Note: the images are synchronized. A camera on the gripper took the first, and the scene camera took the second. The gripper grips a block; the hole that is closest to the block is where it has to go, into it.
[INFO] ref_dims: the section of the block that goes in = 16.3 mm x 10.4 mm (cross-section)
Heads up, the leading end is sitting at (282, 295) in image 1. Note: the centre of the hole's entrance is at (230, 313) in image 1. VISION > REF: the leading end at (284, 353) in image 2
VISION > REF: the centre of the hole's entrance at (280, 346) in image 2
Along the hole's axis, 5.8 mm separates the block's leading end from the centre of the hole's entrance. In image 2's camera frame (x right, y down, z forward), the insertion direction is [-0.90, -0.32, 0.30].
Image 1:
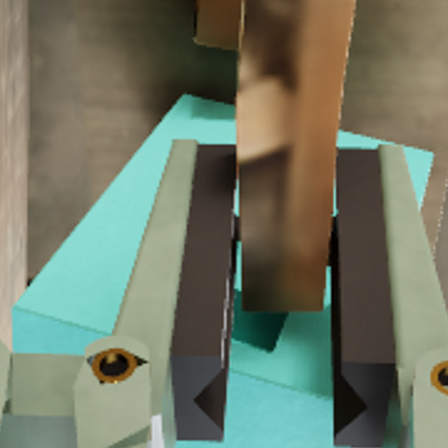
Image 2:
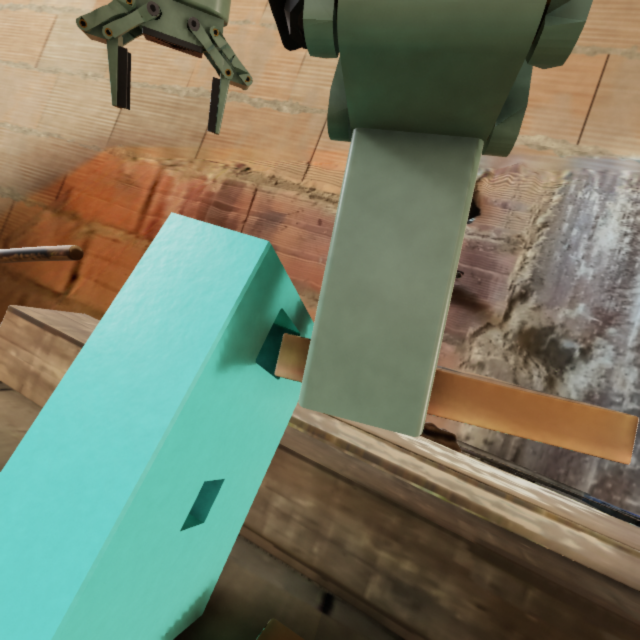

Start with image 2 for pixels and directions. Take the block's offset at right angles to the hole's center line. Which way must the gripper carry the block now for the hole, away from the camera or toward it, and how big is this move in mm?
Away from the camera, 9.7 mm.

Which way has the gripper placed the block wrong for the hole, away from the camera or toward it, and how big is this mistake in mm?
Toward the camera, 9.7 mm.

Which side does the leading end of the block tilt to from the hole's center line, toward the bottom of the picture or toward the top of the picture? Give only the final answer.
down

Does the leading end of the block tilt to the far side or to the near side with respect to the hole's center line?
near side

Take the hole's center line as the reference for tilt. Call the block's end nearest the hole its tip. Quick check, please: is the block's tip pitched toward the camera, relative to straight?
Yes

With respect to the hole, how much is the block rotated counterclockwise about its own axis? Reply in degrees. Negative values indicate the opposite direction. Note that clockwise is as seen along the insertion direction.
15

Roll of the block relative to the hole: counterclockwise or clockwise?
counterclockwise
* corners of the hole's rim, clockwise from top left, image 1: (192, 276), (292, 304), (272, 354), (165, 323)
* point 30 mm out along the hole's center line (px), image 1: (245, 189)
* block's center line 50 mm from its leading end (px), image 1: (290, 86)
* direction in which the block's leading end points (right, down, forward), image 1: [0.00, 0.75, 0.67]
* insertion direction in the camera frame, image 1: [-0.10, 0.82, 0.56]
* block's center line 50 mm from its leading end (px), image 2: (495, 404)
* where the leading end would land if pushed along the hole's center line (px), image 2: (265, 345)
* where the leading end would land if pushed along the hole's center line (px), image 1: (278, 317)

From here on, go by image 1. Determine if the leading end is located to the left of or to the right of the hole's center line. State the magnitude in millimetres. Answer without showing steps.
right, 9.7 mm
